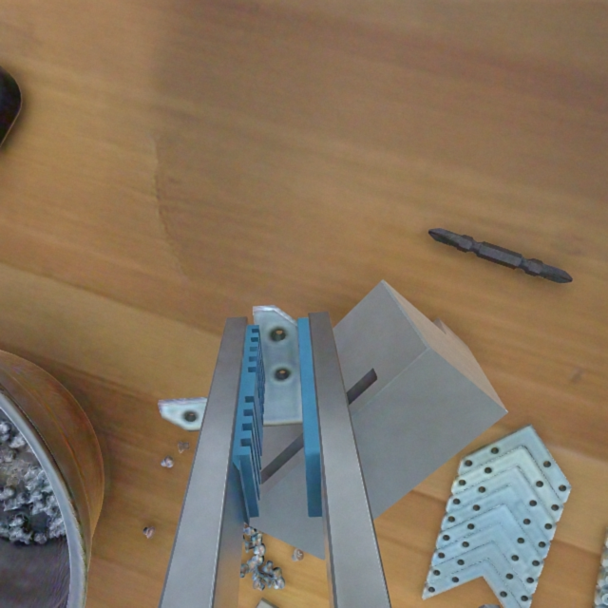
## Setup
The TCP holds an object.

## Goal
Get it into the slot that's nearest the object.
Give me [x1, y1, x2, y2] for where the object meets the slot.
[150, 250, 470, 570]
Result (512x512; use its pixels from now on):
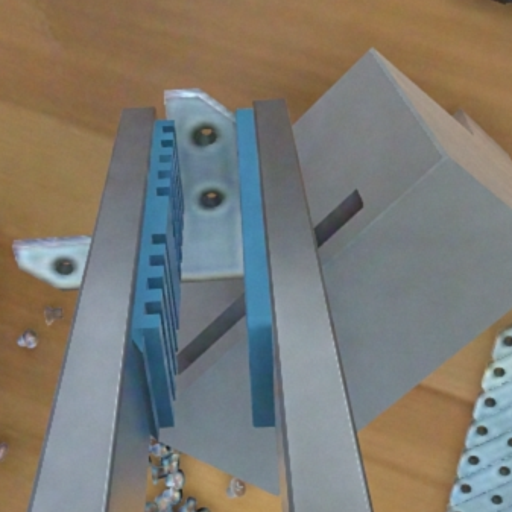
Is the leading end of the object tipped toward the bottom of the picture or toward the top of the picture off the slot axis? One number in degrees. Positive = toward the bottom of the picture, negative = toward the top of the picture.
-0.5
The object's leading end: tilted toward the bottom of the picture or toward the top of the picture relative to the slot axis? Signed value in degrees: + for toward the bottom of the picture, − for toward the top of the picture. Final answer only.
-0.5
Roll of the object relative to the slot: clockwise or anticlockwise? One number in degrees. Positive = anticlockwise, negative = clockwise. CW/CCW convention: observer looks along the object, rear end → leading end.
-7.2
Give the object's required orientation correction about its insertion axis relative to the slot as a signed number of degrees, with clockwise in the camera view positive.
-7.2°
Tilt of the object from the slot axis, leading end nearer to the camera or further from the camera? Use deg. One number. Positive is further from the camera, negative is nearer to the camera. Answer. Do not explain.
0.1
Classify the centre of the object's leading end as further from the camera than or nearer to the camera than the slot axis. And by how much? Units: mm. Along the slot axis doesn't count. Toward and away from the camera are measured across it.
5.1 mm further
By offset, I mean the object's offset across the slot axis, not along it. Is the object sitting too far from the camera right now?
Yes
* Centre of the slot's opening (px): x=264, y=285
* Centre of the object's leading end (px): x=251, y=275
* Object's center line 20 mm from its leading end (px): x=175, y=229
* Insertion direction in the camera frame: [0.73, 0.56, 0.40]
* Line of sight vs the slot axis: 56.7 degrees
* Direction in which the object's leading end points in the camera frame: [0.73, 0.55, 0.40]
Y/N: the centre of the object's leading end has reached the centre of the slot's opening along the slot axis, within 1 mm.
Yes
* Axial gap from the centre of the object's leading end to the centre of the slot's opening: 0.6 mm
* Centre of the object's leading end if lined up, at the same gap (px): x=262, y=283
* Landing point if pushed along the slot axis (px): x=253, y=277
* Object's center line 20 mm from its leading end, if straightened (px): x=175, y=228
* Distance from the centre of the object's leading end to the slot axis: 5.1 mm
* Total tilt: 0.5 degrees
